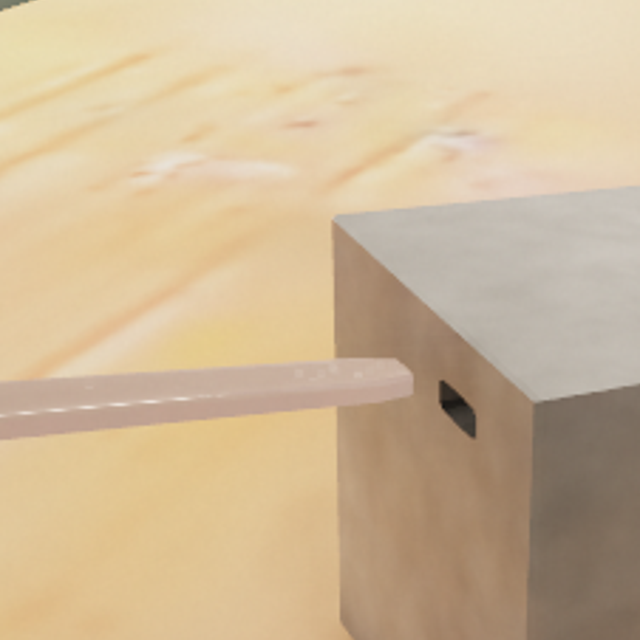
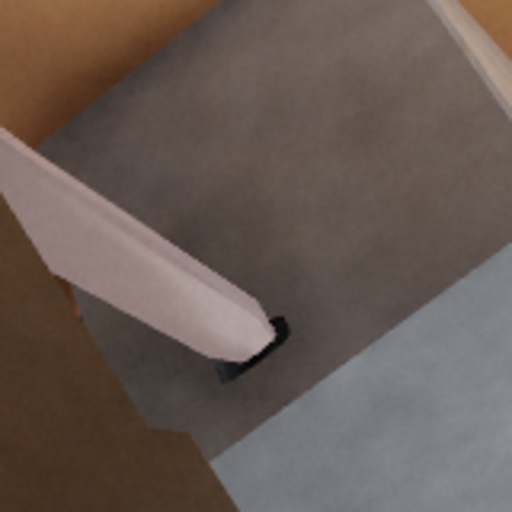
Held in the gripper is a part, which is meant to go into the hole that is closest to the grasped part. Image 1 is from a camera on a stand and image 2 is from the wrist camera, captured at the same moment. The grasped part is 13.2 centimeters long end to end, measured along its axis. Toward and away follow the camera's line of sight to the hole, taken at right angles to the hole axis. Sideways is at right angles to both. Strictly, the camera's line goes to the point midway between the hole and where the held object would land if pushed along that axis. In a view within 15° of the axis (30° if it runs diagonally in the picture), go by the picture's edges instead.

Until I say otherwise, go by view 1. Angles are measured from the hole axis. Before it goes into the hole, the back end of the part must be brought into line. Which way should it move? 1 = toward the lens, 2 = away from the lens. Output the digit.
2
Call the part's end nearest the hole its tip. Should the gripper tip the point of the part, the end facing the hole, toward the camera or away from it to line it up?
Toward the camera
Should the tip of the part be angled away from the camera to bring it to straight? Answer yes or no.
no
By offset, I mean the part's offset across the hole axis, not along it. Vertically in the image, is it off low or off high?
High
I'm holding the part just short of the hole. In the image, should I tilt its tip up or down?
Up
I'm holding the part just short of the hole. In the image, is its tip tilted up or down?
Down
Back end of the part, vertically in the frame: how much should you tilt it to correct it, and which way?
4°, down
